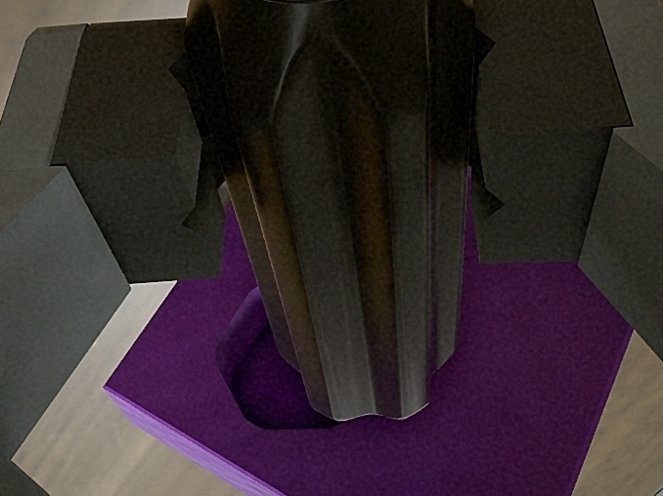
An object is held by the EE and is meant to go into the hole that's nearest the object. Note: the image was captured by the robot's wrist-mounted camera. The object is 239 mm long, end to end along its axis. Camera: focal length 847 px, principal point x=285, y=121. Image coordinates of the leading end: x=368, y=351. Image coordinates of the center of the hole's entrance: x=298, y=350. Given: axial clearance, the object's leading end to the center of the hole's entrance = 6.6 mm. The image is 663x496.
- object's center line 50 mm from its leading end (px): x=336, y=96
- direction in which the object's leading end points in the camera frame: [0.13, 0.65, 0.75]
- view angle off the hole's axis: 23°
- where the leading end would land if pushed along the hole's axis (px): x=370, y=369
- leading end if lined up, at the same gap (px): x=293, y=331
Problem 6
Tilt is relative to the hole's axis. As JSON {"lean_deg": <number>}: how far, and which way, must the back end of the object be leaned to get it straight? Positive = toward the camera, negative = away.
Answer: {"lean_deg": 3}
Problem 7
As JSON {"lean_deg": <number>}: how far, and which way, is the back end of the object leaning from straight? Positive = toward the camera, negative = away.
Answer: {"lean_deg": -3}
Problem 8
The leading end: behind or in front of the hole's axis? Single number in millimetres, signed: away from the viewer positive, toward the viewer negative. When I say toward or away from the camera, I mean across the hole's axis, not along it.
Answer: -5
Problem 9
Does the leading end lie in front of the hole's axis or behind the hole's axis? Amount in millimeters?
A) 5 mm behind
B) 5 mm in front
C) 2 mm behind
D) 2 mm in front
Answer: B
